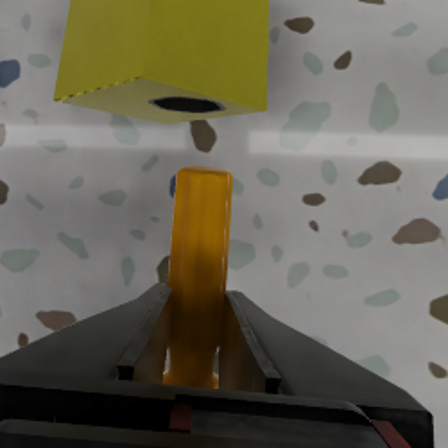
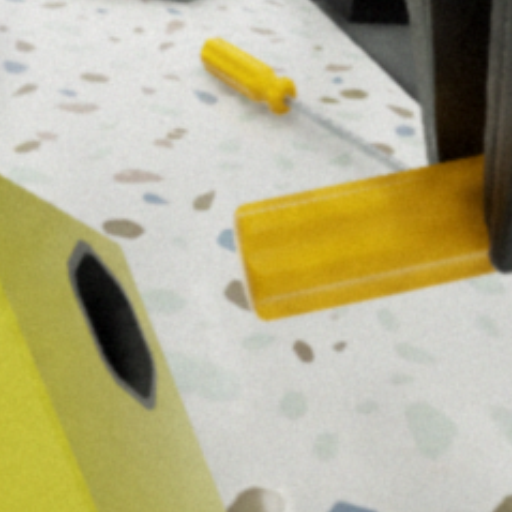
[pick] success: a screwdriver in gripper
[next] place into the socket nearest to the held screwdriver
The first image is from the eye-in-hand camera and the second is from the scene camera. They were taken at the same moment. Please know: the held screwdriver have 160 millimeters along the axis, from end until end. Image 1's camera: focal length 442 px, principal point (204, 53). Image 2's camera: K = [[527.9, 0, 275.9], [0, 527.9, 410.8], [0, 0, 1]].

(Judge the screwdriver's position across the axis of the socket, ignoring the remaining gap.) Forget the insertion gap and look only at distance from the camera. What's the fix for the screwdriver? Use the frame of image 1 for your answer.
Move it toward the camera.

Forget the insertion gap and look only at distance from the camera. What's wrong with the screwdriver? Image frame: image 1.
Too far from the camera.

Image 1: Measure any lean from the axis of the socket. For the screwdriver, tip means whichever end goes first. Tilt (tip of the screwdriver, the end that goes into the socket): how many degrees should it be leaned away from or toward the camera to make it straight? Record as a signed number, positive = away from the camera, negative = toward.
11°

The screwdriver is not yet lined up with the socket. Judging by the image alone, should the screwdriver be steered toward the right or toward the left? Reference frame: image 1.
Toward the left

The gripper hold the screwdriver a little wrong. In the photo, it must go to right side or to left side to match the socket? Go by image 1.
Left side
